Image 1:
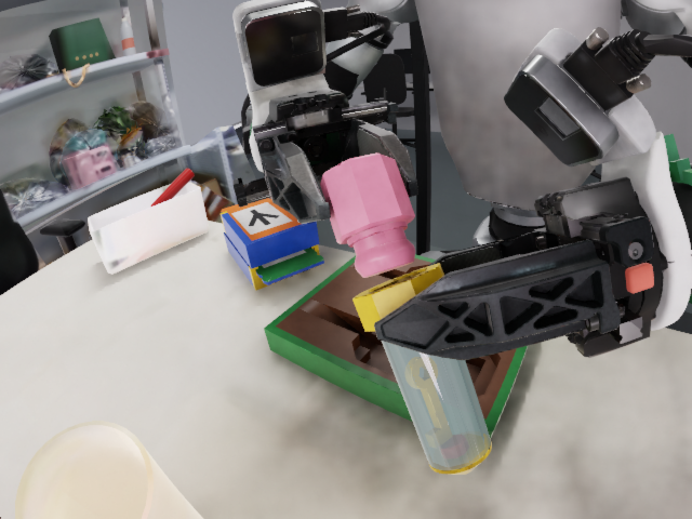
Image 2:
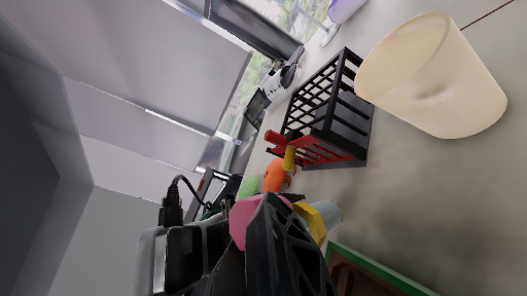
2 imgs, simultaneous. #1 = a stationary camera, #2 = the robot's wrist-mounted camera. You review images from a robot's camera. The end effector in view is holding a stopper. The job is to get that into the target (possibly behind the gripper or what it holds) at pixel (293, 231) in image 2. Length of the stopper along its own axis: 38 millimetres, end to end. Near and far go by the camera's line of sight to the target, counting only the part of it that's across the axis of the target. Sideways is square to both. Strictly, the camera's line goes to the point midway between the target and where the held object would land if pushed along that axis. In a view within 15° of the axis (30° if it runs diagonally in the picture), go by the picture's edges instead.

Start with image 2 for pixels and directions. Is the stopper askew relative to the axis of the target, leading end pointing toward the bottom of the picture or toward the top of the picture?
Up
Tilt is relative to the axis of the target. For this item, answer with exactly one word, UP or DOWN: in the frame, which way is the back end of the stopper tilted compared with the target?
DOWN
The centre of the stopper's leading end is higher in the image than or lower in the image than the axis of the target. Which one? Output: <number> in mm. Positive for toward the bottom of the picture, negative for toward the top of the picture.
-15
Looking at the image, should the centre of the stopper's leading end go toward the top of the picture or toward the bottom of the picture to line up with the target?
Down
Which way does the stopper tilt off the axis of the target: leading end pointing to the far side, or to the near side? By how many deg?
Near side, 3°
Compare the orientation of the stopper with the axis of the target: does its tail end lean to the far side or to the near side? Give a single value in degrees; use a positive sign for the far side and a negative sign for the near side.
3
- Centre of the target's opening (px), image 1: [397, 280]
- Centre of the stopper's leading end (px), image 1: [388, 270]
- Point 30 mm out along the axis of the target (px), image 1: [368, 208]
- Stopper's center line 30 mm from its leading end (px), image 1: [362, 190]
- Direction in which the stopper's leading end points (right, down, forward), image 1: [0.30, 0.95, -0.10]
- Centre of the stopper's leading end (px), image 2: [282, 210]
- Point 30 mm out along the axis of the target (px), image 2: [268, 243]
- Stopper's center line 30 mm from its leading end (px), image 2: [254, 222]
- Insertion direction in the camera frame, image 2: [0.60, 0.16, 0.78]
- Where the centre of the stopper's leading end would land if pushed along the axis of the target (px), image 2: [286, 209]
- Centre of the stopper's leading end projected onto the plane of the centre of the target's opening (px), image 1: [394, 284]
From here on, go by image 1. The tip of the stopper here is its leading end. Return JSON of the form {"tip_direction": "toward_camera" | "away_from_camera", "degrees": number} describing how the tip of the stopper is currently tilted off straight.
{"tip_direction": "toward_camera", "degrees": 4}
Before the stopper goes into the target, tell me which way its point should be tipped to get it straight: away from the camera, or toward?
Away
